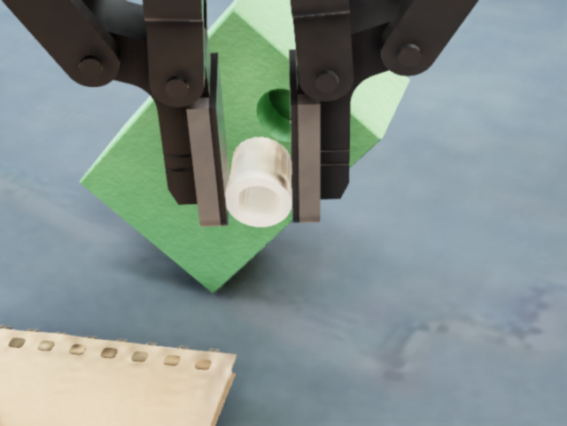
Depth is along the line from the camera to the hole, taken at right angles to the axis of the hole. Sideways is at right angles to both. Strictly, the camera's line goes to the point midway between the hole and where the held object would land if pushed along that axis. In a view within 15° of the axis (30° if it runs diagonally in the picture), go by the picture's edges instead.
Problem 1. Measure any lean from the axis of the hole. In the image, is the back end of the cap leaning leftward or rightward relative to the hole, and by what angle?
Rightward, 16.1°

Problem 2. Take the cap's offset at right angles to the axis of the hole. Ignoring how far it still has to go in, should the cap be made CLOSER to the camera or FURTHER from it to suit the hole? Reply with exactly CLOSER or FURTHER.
FURTHER

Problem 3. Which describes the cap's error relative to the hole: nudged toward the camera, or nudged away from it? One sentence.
It's nudged toward the camera.

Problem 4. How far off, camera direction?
5 mm too close to the camera.
